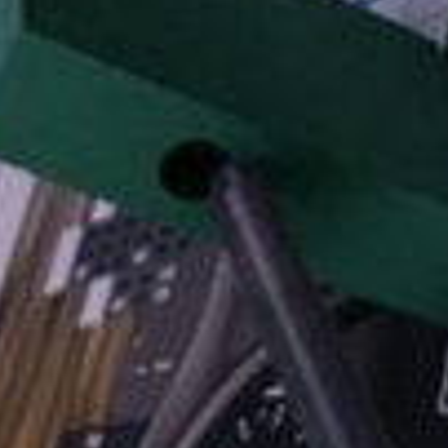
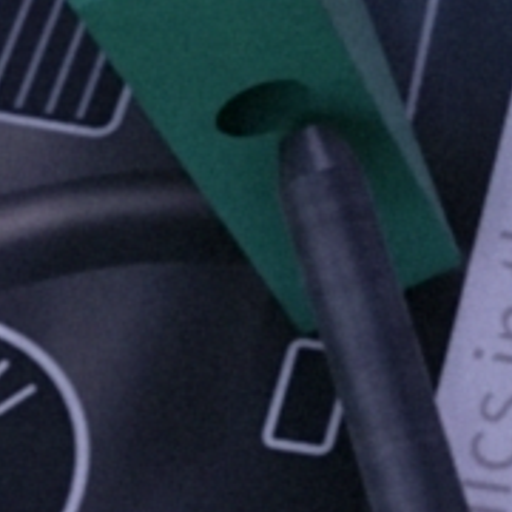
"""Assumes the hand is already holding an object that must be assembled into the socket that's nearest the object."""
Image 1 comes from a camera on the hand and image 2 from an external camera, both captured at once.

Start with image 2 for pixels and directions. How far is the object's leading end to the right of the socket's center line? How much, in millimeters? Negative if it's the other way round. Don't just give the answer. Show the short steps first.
Leading end at (306, 136), socket at (264, 108)
Gap along the axis ≈ 2.1 mm
Pushed straight in, it lands at (297, 112)
Its miss has a component of 30.7 px to the right
Scale that way ≈ 14.99 px/mm
Offset = 30.7 / 14.99 = 2.0 mm
Final answer: +2.0
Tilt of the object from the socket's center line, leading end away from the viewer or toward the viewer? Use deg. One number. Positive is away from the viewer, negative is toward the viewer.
-14
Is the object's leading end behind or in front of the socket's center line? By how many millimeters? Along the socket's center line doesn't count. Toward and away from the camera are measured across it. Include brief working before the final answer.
Image 2: leading end at (306, 136), socket at (264, 108)
Image 1: leading end at (230, 178), socket at (195, 170)
Let g be the gap along the axis, d the offset away from image 2's camera, and s the offset to the right in image 2
s ≈ 2.0 mm
In image 2 it looks 2.9 mm out along the axis: 0.86 g + 0.51 d = 2.9
In image 1 it looks 2.9 mm across the axis (right is positive): 0.71 d + 0.7 s = 2.9
Solving: g = 2.1 mm, d = 2.1 mm
Final answer: 2.1 mm behind
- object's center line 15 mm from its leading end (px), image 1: (285, 303)
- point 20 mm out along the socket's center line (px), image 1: (226, 317)
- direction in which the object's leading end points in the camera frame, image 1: [-0.37, -0.67, 0.65]
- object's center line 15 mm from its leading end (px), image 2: (367, 335)
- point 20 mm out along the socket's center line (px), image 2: (348, 352)
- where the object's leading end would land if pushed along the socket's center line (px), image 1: (227, 164)
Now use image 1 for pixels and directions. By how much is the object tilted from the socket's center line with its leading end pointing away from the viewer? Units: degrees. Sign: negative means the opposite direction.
-11
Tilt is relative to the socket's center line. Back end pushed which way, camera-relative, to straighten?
Toward the camera.
